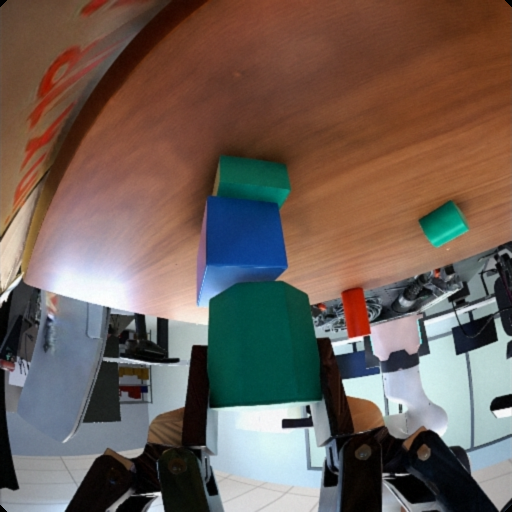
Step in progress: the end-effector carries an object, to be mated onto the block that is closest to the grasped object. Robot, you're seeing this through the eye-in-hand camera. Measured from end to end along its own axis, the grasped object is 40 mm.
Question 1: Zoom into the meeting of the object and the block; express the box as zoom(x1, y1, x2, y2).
zoom(140, 180, 400, 440)
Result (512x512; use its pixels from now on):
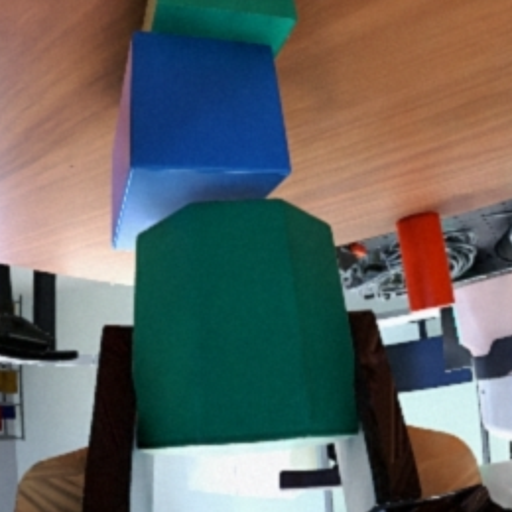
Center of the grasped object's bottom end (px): [233, 247]
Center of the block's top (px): [182, 221]
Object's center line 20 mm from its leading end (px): [240, 342]
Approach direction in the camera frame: [-0.08, -0.91, 0.42]
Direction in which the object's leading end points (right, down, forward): [-0.06, -0.78, 0.62]
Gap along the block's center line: 8.7 mm
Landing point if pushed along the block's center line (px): [230, 206]
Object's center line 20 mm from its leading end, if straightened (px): [241, 345]
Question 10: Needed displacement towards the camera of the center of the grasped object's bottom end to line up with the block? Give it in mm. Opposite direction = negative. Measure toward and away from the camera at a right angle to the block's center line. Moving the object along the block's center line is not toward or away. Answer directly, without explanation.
-8.5
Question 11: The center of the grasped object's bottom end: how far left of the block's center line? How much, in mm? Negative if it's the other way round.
-10.5
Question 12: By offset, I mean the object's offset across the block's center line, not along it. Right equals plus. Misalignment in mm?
10.5 mm
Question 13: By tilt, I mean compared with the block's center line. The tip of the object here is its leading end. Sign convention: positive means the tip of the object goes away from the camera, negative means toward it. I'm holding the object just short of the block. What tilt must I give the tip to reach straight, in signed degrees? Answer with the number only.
-13.5
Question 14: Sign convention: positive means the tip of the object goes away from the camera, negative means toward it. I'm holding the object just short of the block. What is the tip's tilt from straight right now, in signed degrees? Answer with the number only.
13.5
